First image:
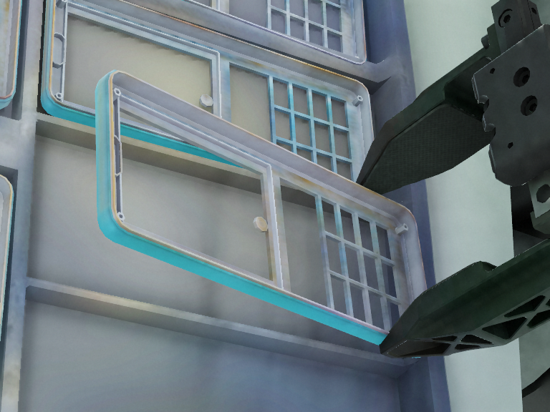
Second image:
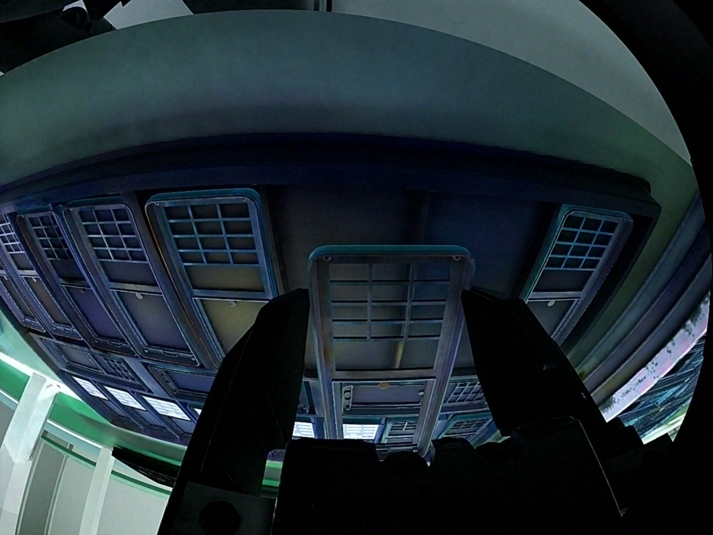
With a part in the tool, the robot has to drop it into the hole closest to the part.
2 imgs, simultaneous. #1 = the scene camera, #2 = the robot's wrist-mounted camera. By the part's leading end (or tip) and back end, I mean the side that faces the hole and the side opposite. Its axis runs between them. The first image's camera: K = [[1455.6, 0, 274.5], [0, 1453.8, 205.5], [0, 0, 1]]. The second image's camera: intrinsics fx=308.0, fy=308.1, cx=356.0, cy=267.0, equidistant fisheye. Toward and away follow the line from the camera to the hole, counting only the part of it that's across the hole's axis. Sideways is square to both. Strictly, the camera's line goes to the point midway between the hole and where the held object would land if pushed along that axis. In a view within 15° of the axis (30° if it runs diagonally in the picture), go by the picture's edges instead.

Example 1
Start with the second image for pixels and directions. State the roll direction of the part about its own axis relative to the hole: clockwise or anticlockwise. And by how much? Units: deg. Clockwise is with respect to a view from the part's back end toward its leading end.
1 degree anticlockwise
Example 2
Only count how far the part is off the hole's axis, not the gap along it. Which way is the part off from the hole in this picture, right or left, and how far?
Right, 16.6 mm
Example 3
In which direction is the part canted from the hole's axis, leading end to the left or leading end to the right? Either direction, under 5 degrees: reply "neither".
neither
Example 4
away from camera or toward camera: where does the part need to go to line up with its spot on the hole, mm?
toward camera, 8.6 mm
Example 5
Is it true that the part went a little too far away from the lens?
Yes
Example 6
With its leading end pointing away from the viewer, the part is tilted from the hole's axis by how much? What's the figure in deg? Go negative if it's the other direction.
13
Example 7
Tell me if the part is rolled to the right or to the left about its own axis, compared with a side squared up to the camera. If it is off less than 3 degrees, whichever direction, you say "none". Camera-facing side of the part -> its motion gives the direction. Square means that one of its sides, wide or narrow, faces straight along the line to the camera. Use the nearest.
right
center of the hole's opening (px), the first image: (229, 242)
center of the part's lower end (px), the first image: (264, 228)
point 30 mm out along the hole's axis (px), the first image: (275, 196)
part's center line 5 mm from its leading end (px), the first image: (276, 220)
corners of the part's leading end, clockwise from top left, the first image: (92, 77), (398, 220), (419, 363), (94, 237)
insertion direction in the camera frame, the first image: [-0.50, 0.50, 0.70]
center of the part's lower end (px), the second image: (383, 379)
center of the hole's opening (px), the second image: (346, 310)
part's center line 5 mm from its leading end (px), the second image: (384, 387)
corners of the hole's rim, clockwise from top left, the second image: (262, 179), (426, 178), (392, 379), (303, 379)
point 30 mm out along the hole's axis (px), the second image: (345, 361)
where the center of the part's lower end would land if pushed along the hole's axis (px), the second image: (379, 320)
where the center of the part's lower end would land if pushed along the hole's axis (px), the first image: (210, 281)
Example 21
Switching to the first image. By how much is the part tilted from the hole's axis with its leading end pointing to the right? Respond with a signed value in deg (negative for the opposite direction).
-9
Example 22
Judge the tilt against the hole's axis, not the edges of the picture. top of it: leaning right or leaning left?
right
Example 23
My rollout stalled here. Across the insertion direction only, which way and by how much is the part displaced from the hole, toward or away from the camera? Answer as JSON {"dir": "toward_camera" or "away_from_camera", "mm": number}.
{"dir": "toward_camera", "mm": 18.1}
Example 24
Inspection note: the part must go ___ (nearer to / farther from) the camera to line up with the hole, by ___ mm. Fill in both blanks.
Farther from, 18.1 mm
